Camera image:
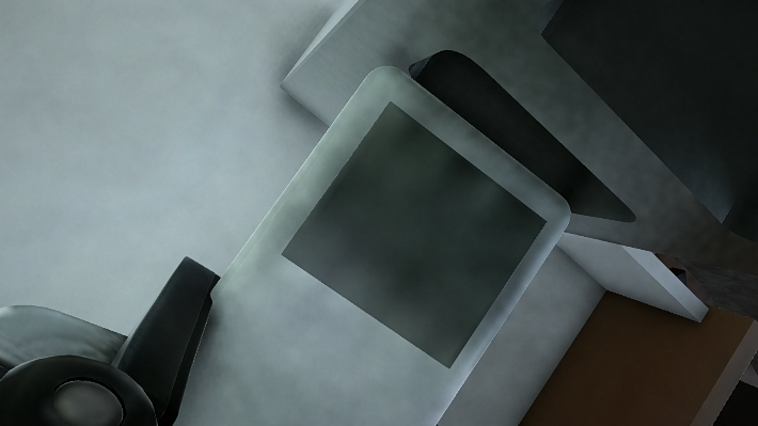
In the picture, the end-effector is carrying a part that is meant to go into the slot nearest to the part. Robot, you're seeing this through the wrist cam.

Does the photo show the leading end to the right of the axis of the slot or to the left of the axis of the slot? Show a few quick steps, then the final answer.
Leading end at [469, 138], slot at [519, 144]
Gap along the axis ≈ 1.8 mm
Pushed straight in, it lands at [475, 130]
Its miss has a component of 44.9 px to the left
Scale that way ≈ 6.0 px/mm
Offset = 44.9 / 6.0 = 7.5 mm
Final answer: Left
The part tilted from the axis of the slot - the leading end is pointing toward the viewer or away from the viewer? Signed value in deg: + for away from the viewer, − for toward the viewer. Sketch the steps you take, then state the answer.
Leading end at [469, 138]
50 mm back along its center line: [303, 379]
If it were straight, that would be at [303, 381]
The difference has a component of 1.8 px away from the viewer
At about 1.75 px/mm, that's 1.8 / 1.75 = 1.0 mm
Its back end leans asin(1.0 / 50) = 1° that way, so its leading end points toward the viewer
Final answer: -1
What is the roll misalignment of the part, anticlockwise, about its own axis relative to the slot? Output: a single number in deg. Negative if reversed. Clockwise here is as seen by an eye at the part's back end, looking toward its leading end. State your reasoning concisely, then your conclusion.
Across its leading end, its midline runs from [379, 68] to [554, 204]
Matched to the slot, that would run from [384, 64] to [543, 202]
So it's rolled about 9° anticlockwise
Final answer: 9
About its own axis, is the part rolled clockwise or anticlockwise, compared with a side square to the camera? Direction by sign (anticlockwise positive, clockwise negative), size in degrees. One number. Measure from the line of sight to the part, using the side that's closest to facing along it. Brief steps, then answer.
Across its leading end, its midline runs from [379, 68] to [554, 204]
Square to the camera, that would run from [376, 77] to [568, 202]
So it's rolled about 15° clockwise
Final answer: -15
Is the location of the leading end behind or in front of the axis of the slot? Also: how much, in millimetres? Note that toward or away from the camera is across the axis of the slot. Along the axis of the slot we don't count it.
Behind, 5.0 mm
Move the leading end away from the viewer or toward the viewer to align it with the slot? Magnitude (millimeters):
Toward, 5.0 mm
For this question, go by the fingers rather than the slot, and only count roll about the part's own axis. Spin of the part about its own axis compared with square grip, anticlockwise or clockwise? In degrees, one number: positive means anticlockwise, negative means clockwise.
7
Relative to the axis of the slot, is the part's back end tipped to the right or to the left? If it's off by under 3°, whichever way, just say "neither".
neither
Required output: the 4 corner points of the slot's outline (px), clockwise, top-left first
[400, 69], [456, 43], [648, 226], [561, 211]
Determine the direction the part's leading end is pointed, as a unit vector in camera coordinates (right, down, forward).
[0.58, -0.81, 0.08]
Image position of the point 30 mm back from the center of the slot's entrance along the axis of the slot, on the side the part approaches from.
[416, 298]
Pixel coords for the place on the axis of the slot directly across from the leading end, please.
[513, 153]
